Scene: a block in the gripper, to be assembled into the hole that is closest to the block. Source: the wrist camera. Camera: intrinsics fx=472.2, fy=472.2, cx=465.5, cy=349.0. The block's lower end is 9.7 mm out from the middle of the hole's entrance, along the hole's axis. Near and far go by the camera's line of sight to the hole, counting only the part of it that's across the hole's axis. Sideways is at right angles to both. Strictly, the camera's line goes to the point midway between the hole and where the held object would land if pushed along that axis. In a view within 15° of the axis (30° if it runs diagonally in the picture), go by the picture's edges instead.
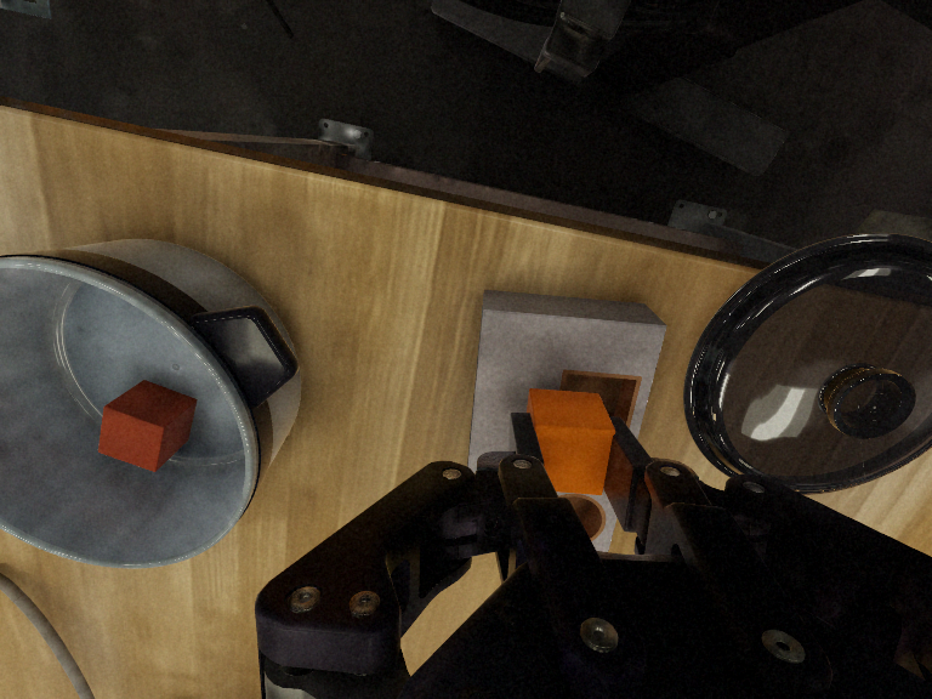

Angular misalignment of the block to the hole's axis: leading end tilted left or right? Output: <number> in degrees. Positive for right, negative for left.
0
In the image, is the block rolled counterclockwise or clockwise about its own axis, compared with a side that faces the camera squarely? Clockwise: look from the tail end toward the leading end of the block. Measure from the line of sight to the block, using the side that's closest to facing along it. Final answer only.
Clockwise
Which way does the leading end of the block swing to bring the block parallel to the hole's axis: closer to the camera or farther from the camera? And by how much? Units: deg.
0°
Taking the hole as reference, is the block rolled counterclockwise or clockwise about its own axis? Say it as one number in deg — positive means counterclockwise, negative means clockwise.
1
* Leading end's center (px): x=559, y=420
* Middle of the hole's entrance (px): x=595, y=407
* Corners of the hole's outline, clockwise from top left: x=566, y=373, x=637, y=380, x=622, y=440, x=555, y=433
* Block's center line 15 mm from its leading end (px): x=565, y=442
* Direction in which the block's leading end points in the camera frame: [0.05, -0.38, 0.92]
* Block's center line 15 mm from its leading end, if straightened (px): x=565, y=443
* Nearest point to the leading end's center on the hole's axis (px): x=600, y=420
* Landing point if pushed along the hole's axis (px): x=555, y=407
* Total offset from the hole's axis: 15.5 mm
